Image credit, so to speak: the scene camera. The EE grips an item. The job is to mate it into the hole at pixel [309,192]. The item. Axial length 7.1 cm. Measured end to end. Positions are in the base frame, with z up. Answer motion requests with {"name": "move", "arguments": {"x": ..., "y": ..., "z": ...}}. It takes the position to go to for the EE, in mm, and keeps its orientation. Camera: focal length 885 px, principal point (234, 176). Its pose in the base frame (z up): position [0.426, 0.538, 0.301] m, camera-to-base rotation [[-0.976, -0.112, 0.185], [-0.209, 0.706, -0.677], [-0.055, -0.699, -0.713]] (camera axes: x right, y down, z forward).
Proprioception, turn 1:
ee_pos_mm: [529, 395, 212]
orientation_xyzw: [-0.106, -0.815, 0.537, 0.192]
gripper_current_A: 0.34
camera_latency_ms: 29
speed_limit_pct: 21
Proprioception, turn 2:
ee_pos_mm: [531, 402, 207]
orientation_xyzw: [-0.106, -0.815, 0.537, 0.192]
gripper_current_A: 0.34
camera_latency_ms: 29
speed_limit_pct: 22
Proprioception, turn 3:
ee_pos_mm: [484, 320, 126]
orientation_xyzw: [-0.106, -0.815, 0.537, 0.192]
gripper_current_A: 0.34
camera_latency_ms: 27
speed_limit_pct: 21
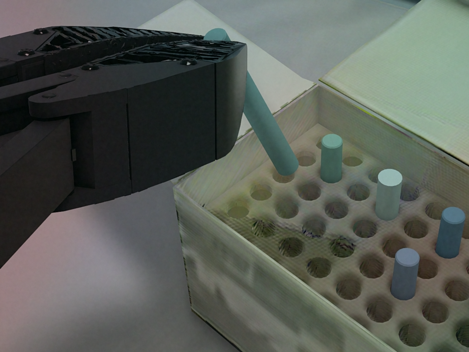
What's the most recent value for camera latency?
27 ms
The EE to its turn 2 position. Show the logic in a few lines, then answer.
Now at [484, 320, 126]
Move by [47, 82, 81]
x: 484 + 47 = 531
y: 320 + 82 = 402
z: 126 + 81 = 207
=> {"name": "move", "arguments": {"x": 531, "y": 402, "z": 207}}
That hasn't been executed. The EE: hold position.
{"name": "move", "arguments": {"x": 484, "y": 320, "z": 126}}
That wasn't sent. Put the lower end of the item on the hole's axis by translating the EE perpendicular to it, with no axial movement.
{"name": "move", "arguments": {"x": 476, "y": 318, "z": 126}}
